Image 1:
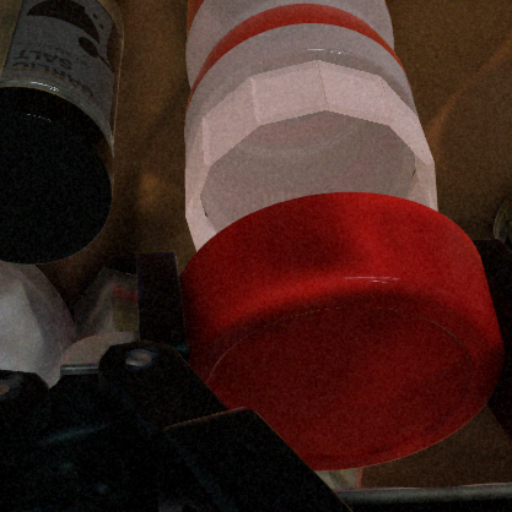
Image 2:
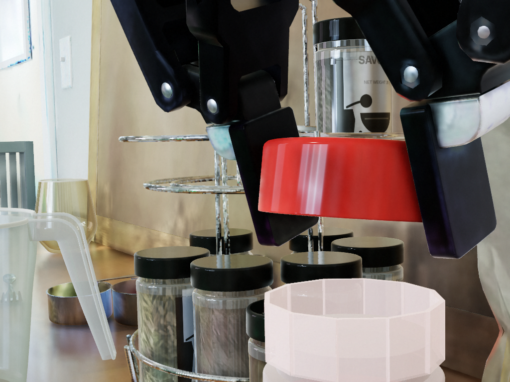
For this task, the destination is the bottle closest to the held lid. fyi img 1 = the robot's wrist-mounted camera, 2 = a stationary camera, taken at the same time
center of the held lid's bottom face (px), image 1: (324, 304)
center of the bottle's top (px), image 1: (311, 216)
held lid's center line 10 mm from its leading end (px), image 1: (330, 348)
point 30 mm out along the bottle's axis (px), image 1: (329, 322)
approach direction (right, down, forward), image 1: [0.02, -0.71, 0.70]
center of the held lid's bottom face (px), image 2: (358, 216)
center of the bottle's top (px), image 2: (351, 296)
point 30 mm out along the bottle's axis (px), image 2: (350, 185)
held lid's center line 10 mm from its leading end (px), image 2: (360, 179)
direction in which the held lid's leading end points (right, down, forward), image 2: [-0.06, 1.00, 0.00]
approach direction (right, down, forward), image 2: [0.02, 1.00, 0.08]
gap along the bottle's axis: 21.2 mm
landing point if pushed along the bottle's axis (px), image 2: (359, 293)
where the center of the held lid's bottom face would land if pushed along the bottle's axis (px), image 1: (312, 232)

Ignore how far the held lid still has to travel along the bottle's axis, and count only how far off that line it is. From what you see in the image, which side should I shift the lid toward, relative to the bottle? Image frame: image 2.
The left

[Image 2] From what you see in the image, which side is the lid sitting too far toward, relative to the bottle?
The right

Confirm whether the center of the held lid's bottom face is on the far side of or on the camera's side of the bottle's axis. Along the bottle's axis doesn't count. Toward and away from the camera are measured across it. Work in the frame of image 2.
far side

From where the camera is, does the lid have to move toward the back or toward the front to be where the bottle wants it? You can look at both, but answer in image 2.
front

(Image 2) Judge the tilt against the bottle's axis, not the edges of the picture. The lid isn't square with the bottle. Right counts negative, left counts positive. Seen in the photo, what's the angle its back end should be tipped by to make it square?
4°

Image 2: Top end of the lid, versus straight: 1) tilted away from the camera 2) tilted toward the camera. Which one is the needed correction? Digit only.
2

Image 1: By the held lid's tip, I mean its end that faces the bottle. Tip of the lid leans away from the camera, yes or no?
No

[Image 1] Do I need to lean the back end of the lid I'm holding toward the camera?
Yes.

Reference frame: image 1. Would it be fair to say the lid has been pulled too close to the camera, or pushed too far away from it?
pushed

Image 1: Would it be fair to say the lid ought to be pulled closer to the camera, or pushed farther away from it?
pulled
